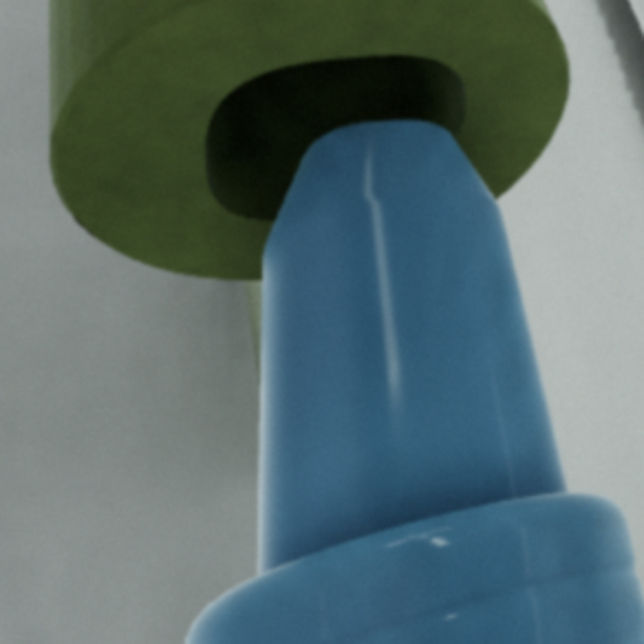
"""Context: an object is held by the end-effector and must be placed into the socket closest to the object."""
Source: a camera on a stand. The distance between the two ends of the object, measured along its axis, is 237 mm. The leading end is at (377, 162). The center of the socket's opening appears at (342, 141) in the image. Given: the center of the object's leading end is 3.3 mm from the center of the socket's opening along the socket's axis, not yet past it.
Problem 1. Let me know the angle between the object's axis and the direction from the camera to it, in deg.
62

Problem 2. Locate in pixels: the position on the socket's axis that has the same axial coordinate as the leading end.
(348, 167)

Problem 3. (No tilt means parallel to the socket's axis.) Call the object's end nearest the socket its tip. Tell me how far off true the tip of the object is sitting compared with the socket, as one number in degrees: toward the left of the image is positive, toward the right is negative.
-7°

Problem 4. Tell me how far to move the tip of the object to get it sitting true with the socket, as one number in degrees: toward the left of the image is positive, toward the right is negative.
7°

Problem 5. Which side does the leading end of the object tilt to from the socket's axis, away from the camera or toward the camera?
toward

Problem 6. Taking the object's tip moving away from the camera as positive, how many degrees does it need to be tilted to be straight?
8°

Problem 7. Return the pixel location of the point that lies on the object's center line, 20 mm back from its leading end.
(398, 365)

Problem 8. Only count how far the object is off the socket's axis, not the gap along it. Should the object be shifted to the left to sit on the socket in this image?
Yes

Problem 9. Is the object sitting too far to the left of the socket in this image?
No

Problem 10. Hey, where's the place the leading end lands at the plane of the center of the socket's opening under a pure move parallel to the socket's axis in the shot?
(370, 136)
